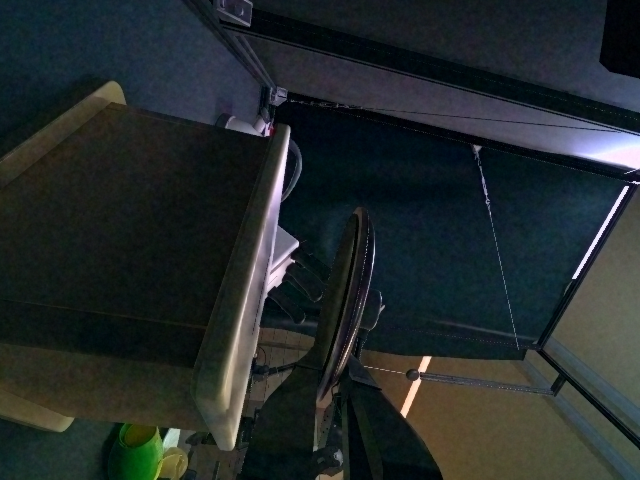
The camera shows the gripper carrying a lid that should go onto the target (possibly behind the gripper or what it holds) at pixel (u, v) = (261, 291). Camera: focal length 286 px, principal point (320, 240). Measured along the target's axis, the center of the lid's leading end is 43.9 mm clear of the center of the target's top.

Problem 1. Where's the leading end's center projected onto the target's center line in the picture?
(330, 301)
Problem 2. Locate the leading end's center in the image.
(330, 296)
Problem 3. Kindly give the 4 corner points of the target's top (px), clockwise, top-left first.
(291, 120), (272, 264), (233, 452), (222, 393)
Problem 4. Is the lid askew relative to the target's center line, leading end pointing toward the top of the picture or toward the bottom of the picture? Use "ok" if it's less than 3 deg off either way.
up
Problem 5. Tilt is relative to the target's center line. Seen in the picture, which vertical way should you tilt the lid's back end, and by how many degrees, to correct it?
Up, 6°
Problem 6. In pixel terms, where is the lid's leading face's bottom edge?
(308, 386)
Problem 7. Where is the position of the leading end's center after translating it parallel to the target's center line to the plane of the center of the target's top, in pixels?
(263, 285)
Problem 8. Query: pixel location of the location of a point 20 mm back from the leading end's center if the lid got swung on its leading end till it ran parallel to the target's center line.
(360, 300)
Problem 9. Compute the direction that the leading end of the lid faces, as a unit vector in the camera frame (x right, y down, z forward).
[-0.97, -0.26, -0.01]
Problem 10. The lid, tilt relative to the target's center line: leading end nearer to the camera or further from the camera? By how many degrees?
5 deg further
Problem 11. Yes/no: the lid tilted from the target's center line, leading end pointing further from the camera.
yes
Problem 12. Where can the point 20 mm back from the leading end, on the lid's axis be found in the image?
(360, 304)
